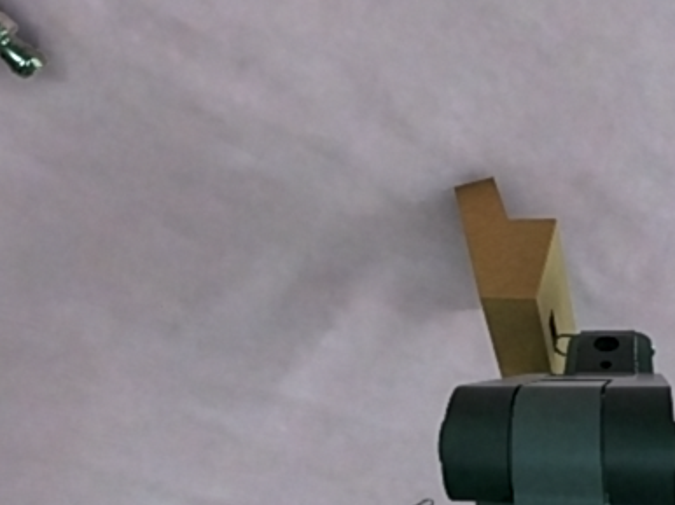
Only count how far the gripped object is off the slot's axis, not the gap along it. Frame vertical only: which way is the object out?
Toward the bottom

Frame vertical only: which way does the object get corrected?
Toward the top
